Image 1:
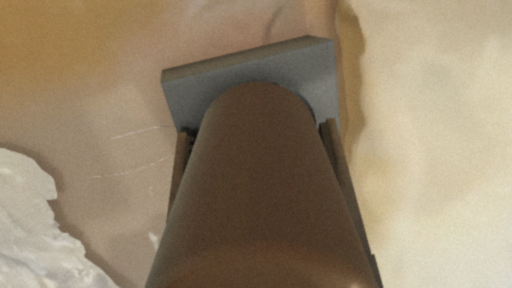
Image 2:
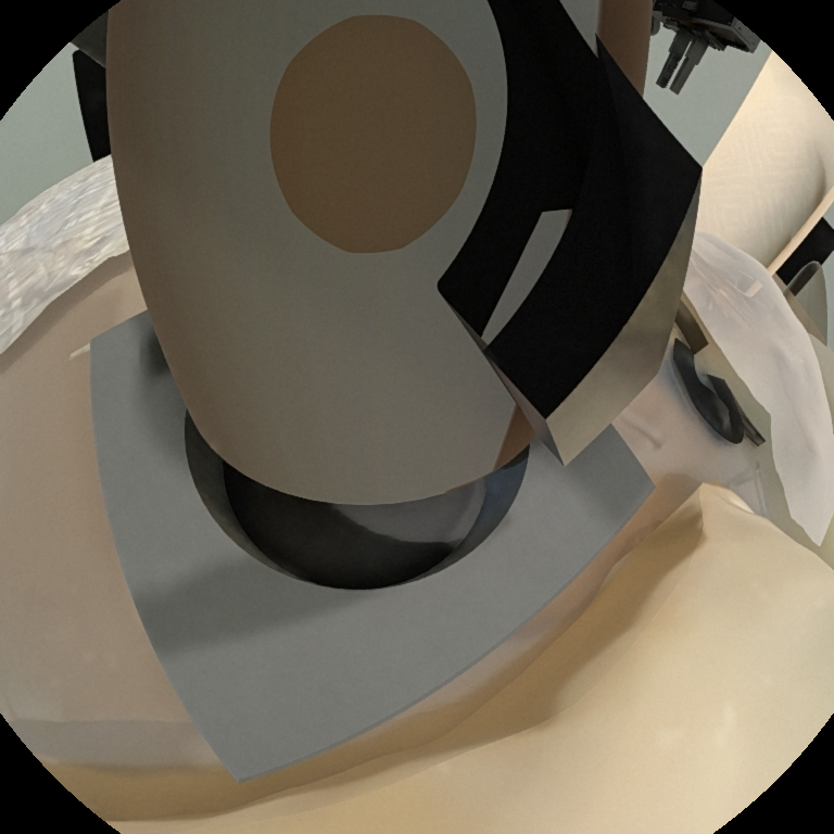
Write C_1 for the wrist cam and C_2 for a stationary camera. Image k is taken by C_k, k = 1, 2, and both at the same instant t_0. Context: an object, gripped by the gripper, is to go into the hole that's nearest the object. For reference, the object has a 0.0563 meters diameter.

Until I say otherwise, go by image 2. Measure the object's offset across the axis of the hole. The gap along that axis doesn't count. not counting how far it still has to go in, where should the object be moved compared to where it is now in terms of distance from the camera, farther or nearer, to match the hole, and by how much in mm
nearer, 6.3 mm

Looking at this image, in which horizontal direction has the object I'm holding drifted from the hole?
To the right.

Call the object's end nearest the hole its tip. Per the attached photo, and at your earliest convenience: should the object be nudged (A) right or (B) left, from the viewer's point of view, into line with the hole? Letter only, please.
B

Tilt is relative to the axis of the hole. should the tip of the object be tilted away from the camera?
yes

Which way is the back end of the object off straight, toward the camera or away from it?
Away from the camera, by 13°.

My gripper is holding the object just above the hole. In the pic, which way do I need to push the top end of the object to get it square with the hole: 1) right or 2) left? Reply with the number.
1

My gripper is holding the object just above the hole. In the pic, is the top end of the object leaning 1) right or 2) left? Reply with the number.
2

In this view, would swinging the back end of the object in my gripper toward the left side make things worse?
Yes
